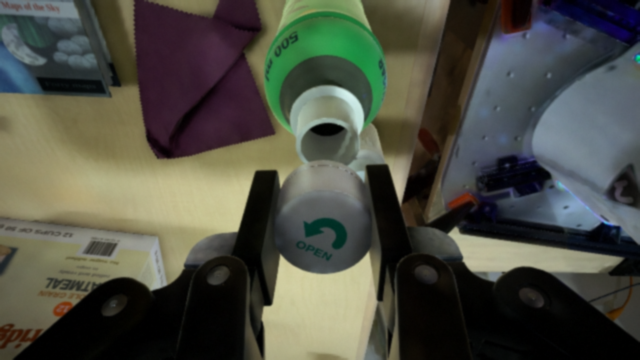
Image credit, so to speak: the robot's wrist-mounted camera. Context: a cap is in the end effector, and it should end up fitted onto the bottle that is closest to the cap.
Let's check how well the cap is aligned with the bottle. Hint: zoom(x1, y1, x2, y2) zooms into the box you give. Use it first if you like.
zoom(190, 50, 440, 300)
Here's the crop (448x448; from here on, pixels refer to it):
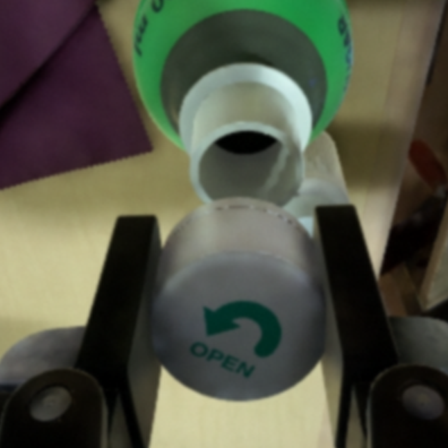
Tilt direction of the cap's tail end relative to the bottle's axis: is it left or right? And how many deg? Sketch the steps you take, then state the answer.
Leading end at (239, 270)
20 mm back along its center line: (239, 330)
If it were straight, that would be at (240, 353)
The difference has a component of 0.4 px left
At about 6.09 px/mm, that's 0.4 / 6.09 = 0.1 mm
Its tail end leans asin(0.1 / 20) = 0° that way
Answer: 0°
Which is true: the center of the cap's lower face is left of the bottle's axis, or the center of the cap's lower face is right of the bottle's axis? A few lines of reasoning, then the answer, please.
Leading end at (239, 270), bottle at (246, 173)
Gap along the axis ≈ 23.7 mm
Pushed straight on, it lands at (238, 197)
Its miss has a component of 9.1 px left
Scale that way ≈ 4.51 px/mm
Offset = 9.1 / 4.51 = 2.0 mm
Answer: Left
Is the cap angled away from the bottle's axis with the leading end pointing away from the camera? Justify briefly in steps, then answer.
If it were straight, the cap would be seen about 44° from end-on
It's seen about 29° from end-on
Its tail end leans 44 - 29 = 15° toward the camera, so its leading end points away from the camera
Answer: Yes
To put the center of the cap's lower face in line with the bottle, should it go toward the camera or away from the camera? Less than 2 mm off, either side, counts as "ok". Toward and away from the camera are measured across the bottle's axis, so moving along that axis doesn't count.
Toward
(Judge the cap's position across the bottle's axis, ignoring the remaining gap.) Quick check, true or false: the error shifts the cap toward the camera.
False
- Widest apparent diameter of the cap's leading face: 158 px
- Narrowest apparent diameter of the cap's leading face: 139 px
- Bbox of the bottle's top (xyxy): [189, 121, 305, 219]
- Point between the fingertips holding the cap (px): (238, 250)
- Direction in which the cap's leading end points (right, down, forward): [0.01, -0.42, 0.91]
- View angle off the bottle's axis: 34°
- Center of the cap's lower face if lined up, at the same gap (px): (249, 245)
